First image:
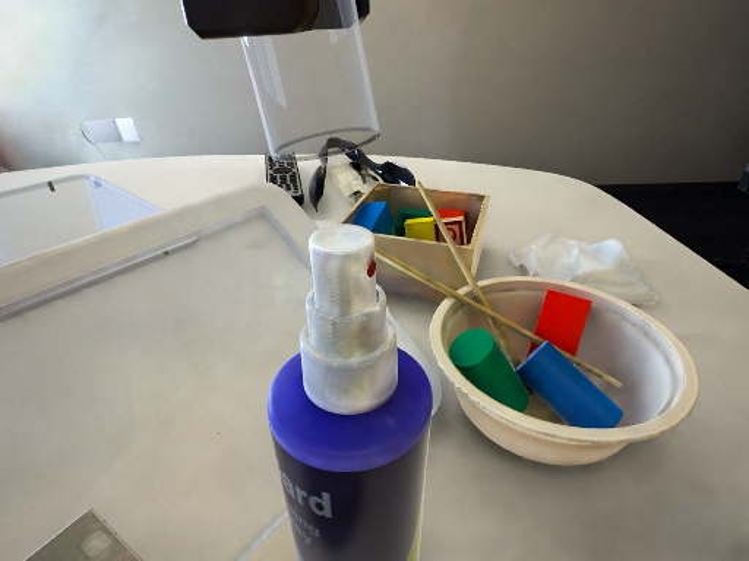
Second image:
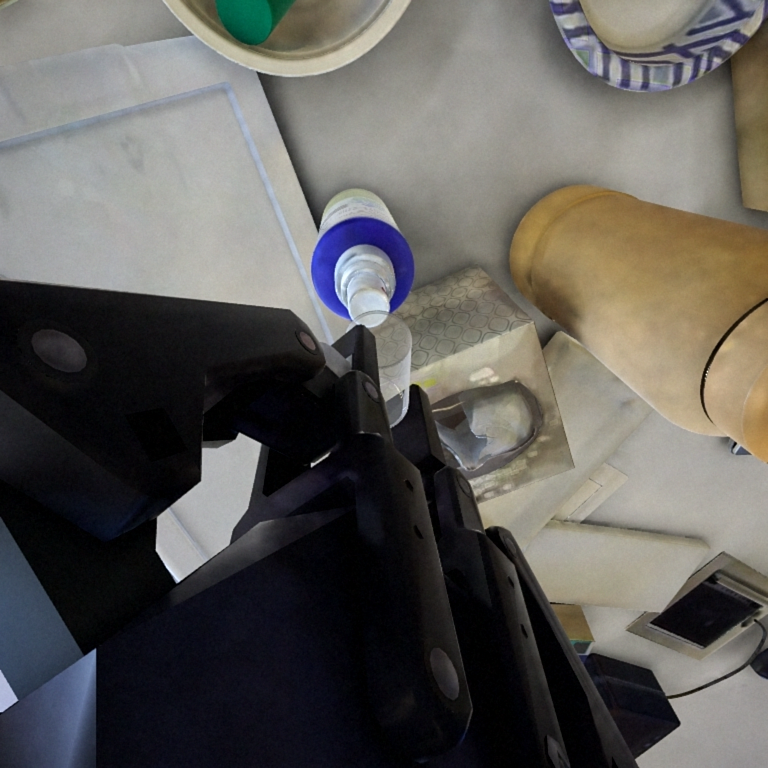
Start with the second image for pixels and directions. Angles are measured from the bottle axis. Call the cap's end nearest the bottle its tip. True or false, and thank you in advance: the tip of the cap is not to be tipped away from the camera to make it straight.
False
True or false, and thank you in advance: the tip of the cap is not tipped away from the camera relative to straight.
True
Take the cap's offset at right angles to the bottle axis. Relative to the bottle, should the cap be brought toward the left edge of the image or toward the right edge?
It should be brought toward the left edge.
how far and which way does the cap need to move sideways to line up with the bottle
1.4 mm left
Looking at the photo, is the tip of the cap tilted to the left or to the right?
To the right.
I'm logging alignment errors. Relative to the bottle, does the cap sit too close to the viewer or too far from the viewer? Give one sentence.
It sits too far from the viewer.
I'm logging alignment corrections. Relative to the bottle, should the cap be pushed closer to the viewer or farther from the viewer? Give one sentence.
It should be pushed closer to the viewer.
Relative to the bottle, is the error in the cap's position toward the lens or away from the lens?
Away from the lens
